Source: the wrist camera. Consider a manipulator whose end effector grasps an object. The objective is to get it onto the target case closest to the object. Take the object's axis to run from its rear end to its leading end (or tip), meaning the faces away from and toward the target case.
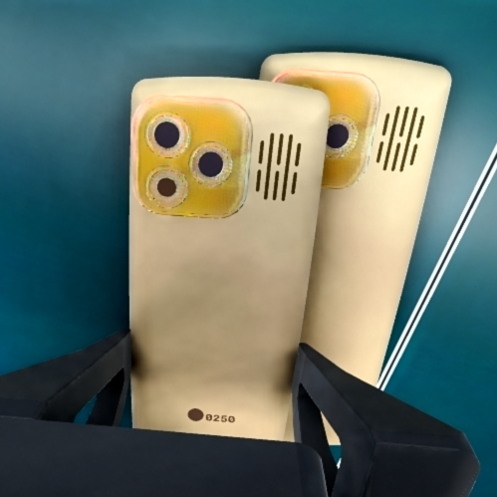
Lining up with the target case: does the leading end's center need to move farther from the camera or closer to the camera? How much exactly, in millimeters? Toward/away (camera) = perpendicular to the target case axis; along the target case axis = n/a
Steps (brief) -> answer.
Leading end at [216, 311], target case at [320, 292]
Gap along the axis ≈ 3.4 mm
Pushed straight on, it lands at [216, 306]
Its miss has a component of 1.5 px farther from the camera
Scale that way ≈ 2.76 px/mm
Offset = 1.5 / 2.76 = 0.5 mm
Answer: 0.5 mm closer
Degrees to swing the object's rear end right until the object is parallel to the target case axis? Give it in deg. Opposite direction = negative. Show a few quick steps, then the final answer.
Leading end at [216, 311]
10 mm back along its center line: [214, 326]
If it were straight, that would be at [214, 327]
The difference has a component of 0.4 px left
At about 3.27 px/mm, that's 0.4 / 3.27 = 0.1 mm
Its rear end leans asin(0.1 / 10) = 1° that way, so its leading end points right
Answer: 1
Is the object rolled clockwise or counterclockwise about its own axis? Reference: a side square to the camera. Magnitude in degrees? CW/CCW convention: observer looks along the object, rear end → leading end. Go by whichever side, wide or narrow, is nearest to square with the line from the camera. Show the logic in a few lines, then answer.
Across its leading end, its midline runs from [129, 305] to [302, 317]
Square to the camera, that would run from [129, 302] to [302, 319]
So it's rolled about 2° counterclockwise
Answer: 2° counterclockwise
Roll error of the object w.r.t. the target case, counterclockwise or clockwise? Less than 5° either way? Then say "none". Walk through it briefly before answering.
Across its leading end, its midline runs from [129, 305] to [302, 317]
Matched to the target case, that would run from [129, 306] to [302, 316]
So it's rolled about 1° clockwise
Answer: none
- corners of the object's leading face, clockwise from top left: [123, 71], [339, 84], [278, 473], [133, 462]
